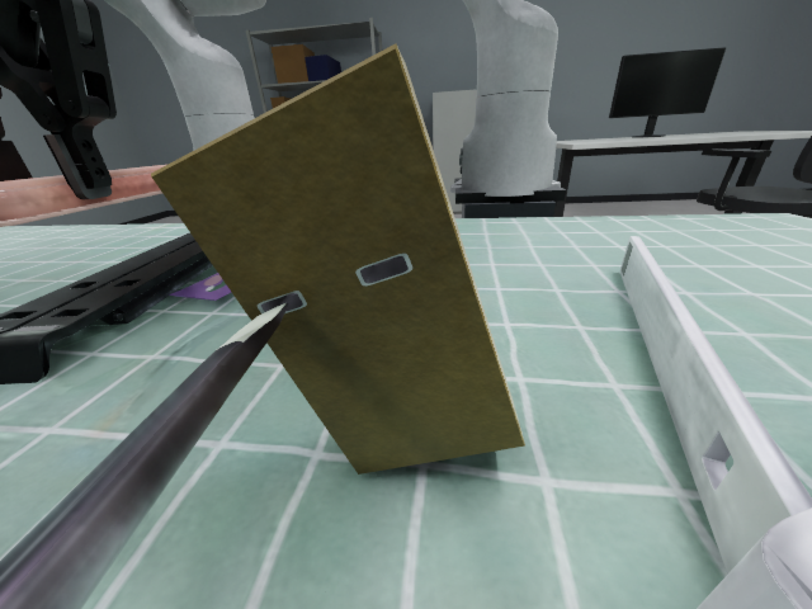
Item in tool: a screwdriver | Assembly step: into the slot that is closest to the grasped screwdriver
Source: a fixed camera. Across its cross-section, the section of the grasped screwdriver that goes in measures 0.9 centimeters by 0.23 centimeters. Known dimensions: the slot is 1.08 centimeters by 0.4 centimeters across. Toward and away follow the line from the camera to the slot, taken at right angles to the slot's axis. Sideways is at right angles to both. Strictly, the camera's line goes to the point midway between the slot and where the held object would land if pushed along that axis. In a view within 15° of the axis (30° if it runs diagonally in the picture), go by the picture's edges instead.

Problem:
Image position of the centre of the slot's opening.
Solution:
(281, 305)
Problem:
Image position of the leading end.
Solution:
(273, 310)
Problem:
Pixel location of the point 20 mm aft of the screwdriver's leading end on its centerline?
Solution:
(245, 343)
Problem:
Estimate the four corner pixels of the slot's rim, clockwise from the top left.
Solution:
(259, 304), (296, 291), (304, 305), (268, 317)
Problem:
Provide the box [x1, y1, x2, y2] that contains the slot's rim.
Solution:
[259, 291, 304, 317]
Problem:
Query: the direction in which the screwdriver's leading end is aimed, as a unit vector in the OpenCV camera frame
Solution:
[-0.15, -0.27, 0.95]
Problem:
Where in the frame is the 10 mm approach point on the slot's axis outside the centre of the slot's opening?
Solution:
(262, 326)
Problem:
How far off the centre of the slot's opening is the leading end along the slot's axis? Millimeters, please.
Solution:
2 mm
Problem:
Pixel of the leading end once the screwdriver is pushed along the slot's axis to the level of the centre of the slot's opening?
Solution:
(277, 306)
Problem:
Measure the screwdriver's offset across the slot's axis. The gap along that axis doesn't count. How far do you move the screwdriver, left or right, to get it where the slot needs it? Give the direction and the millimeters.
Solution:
1 mm right
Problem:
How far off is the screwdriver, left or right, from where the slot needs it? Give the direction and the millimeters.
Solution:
1 mm left
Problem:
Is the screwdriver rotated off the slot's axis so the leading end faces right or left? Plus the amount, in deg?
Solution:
1° left
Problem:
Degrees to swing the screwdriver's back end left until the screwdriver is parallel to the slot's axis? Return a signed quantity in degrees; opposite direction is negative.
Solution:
1
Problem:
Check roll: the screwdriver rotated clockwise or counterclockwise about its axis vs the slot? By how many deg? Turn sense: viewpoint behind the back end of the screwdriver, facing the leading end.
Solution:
2° counterclockwise
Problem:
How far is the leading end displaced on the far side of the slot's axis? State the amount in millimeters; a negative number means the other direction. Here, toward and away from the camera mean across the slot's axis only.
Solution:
1
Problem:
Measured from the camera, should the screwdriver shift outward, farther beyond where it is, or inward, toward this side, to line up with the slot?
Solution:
Inward
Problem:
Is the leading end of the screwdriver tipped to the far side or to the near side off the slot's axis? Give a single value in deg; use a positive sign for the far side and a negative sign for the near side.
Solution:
18
